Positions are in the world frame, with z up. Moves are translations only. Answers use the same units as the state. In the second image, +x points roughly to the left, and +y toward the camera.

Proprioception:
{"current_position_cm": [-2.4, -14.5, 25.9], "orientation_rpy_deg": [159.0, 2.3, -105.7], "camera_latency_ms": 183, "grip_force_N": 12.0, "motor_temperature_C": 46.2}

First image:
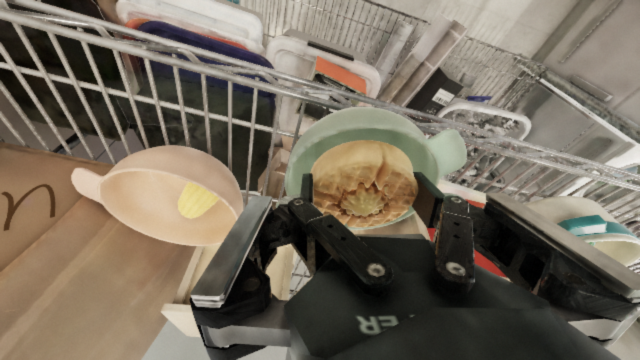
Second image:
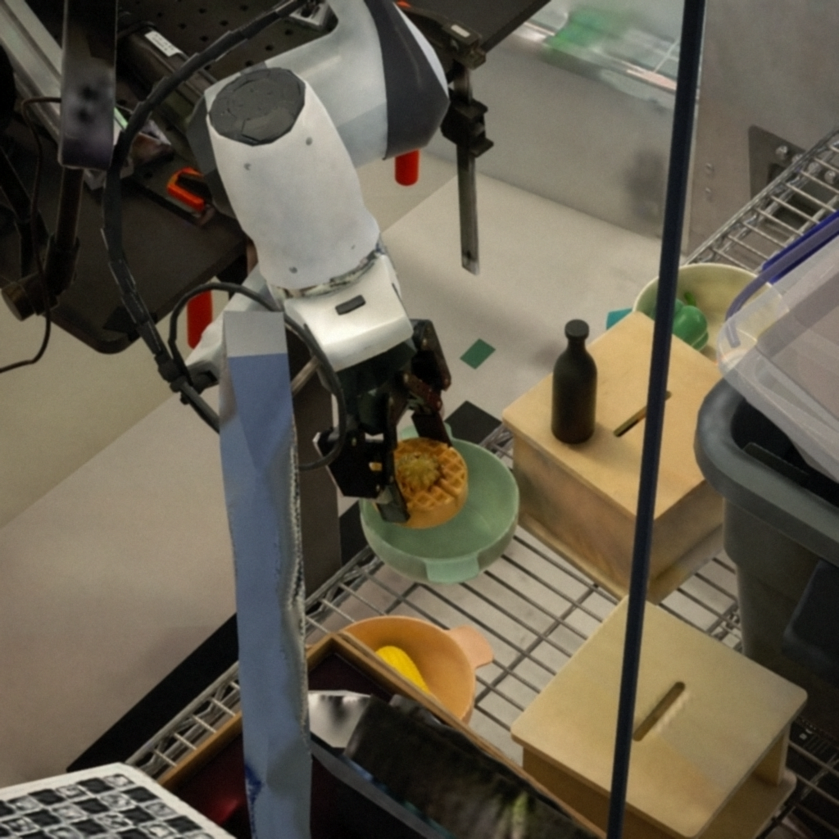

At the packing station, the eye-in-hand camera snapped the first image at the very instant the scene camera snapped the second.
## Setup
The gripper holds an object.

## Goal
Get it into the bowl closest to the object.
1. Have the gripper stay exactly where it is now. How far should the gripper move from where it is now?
[0.0, 0.0, 0.0]
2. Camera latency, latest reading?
183 ms
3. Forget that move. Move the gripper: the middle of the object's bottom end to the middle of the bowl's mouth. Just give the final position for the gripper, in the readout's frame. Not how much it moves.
[-4.0, -14.3, 25.7]
